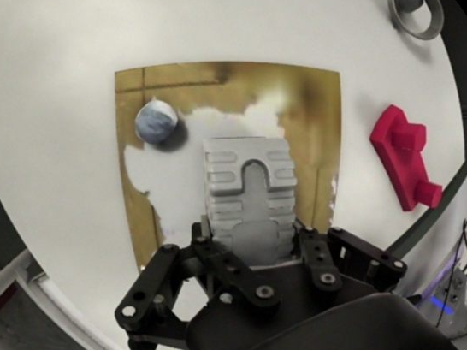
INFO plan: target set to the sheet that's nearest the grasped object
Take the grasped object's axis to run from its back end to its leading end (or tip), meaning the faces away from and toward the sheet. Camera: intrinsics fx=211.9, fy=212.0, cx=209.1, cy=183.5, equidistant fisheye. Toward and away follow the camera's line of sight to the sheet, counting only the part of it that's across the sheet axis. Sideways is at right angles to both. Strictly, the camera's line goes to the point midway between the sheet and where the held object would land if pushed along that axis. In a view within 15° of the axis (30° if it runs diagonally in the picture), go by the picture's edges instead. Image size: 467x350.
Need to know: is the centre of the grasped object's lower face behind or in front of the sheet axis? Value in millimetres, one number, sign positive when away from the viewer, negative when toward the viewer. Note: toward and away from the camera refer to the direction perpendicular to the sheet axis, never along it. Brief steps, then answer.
Leading end at (238, 219), sheet at (239, 224)
Gap along the axis ≈ 10.0 mm
Pushed straight on, it lands at (236, 214)
Its miss has a component of 10.2 px toward the viewer
Scale that way ≈ 0.97 px/mm
Offset = 10.2 / 0.97 = 10.5 mm
Final answer: -10.5
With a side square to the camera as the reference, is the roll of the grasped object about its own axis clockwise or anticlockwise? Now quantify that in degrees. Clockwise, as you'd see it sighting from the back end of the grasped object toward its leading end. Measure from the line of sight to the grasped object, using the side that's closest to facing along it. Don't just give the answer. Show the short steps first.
Across its leading end, its midline runs from (206, 221) to (268, 216)
Square to the camera, that would run from (209, 232) to (266, 205)
So it's rolled about 23° clockwise
Final answer: 23 degrees clockwise
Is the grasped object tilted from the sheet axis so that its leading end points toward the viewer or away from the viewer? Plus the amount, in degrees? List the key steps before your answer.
If it were straight, the grasped object would be seen about 26° from end-on
It's seen about 26° from end-on
Its back end leans 26 - 26 = 0°
Final answer: 0 degrees
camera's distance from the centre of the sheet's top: 19.9 cm
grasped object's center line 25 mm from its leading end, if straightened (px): (244, 232)
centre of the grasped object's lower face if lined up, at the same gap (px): (242, 229)
